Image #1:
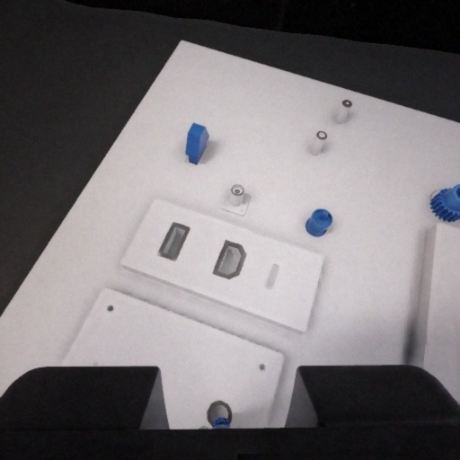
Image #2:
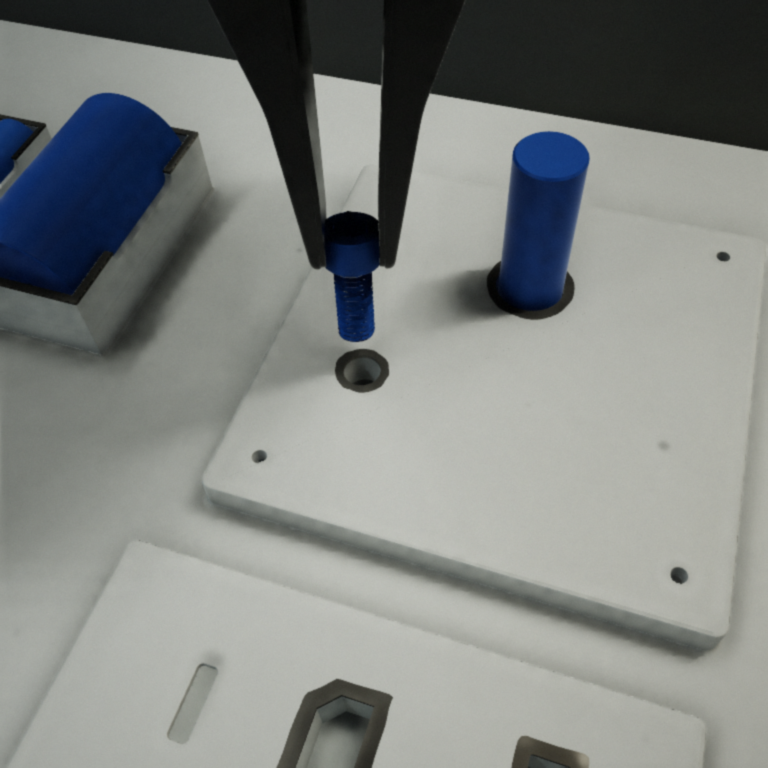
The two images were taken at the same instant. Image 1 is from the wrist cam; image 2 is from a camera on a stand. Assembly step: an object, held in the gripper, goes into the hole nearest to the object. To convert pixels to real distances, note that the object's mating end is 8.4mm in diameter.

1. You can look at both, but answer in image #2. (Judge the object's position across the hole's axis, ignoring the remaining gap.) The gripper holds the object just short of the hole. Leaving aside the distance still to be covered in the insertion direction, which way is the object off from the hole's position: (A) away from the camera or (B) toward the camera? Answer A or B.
A
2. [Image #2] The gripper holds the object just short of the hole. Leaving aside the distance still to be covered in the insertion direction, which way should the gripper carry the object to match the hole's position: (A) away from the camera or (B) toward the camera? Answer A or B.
B
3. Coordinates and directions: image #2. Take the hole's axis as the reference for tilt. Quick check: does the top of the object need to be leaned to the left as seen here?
Yes.
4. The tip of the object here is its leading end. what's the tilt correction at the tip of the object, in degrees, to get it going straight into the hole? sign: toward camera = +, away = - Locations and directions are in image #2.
-11°
